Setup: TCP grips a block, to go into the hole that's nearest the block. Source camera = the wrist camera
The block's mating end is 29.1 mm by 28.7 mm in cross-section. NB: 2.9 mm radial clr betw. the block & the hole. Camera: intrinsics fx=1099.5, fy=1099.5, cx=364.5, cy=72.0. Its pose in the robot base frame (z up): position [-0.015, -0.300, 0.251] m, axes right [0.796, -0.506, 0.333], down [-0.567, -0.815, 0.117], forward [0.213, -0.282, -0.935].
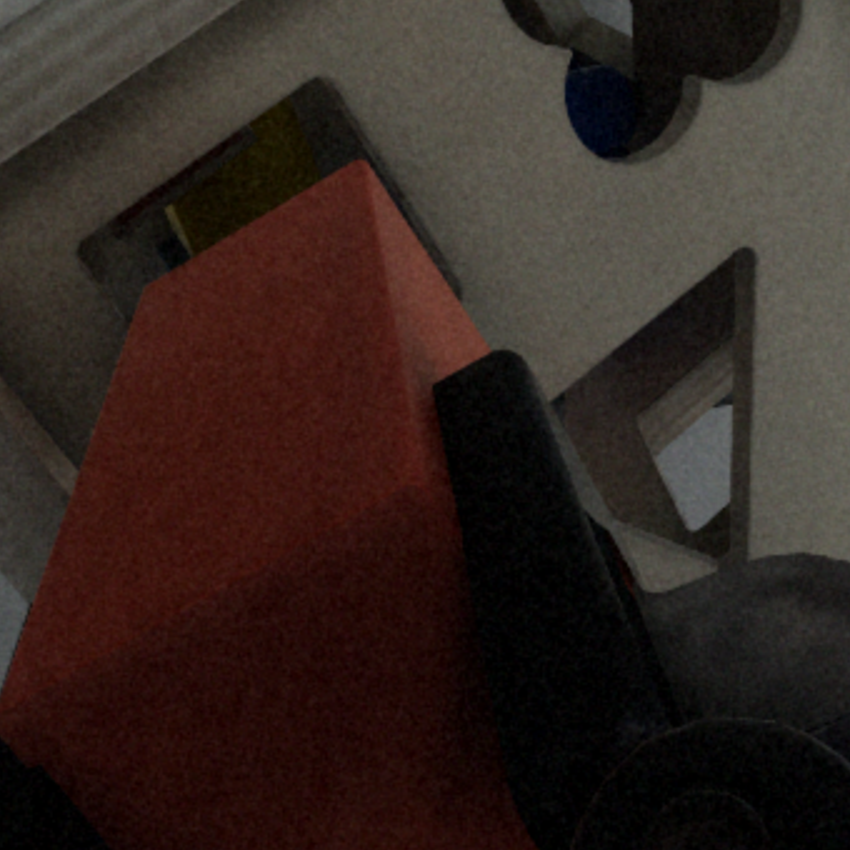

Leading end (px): [321, 322]
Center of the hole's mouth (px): [281, 275]
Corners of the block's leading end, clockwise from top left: [140, 286], [361, 151], [497, 357], [284, 482]
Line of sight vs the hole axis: 22.9 deg
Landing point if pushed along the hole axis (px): [301, 301]
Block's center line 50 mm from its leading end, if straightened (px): [536, 562]
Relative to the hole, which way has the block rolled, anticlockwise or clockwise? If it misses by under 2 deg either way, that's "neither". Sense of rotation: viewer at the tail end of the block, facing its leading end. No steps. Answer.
neither
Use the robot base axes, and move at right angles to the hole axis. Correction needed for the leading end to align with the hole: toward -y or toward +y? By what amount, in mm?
+y, 4.1 mm
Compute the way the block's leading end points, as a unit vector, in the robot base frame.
[0.30, -0.07, -0.95]
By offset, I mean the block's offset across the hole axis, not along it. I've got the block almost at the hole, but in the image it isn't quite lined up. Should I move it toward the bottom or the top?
top
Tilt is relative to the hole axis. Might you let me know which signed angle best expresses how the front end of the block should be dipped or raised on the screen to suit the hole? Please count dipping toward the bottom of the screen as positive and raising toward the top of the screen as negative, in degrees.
+5.9°
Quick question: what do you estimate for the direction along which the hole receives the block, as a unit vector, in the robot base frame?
[0.00, 0.00, -1.00]
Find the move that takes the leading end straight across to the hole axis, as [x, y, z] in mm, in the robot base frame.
[-0.3, 4.1, 0.0]
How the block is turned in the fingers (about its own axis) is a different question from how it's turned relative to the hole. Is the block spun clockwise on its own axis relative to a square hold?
No
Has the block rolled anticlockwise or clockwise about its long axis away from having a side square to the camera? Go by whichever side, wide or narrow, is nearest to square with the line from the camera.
Anticlockwise
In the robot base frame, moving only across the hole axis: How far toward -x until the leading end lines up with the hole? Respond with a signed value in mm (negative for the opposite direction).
0.3
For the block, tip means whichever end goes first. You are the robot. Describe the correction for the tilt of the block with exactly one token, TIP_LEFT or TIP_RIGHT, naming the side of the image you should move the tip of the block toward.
TIP_LEFT
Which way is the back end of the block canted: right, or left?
It's canted left.
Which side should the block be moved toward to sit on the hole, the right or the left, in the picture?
left
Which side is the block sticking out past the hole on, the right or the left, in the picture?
right
